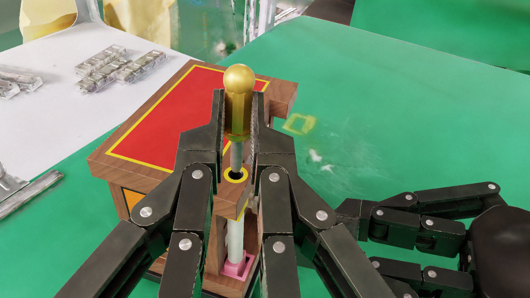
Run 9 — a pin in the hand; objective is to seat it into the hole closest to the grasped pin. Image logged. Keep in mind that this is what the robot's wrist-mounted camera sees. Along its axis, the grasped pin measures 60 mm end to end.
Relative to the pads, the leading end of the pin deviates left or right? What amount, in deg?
0°
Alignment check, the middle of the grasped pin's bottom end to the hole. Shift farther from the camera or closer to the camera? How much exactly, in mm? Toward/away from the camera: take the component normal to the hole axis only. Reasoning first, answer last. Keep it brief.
Leading end at [236, 170], hole at [235, 174]
Gap along the axis ≈ 5.5 mm
Pushed straight in, it lands at [235, 177]
Its miss has a component of 3.4 px closer to the camera
Scale that way ≈ 1.34 px/mm
Offset = 3.4 / 1.34 = 2.5 mm
Answer: farther, 2.5 mm
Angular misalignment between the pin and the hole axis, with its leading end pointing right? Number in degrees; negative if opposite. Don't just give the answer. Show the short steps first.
Leading end at [236, 170]
50 mm back along its center line: [239, 86]
If it were straight, that would be at [237, 88]
The difference has a component of 1.9 px right
At about 2.3 px/mm, that's 1.9 / 2.3 = 0.8 mm
Its top leans asin(0.8 / 50) = 1° that way, so its leading end points left
Answer: -1
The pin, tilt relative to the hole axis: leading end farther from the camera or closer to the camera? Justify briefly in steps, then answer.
Leading end at [236, 170]
50 mm back along its center line: [239, 86]
If it were straight, that would be at [237, 88]
The difference has a component of 2.4 px farther from the camera
At about 1.23 px/mm, that's 2.4 / 1.23 = 2.0 mm
Its top leans asin(2.0 / 50) = 2° that way, so its leading end points closer to the camera
Answer: closer
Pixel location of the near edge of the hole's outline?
[235, 179]
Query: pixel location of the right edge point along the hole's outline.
[242, 174]
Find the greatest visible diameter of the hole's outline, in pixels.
13 px
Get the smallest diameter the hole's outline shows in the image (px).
10 px
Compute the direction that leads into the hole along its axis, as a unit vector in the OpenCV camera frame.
[-0.06, 0.75, 0.66]
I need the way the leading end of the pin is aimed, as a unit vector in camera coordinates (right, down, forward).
[-0.08, 0.77, 0.63]
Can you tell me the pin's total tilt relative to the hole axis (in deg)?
2°
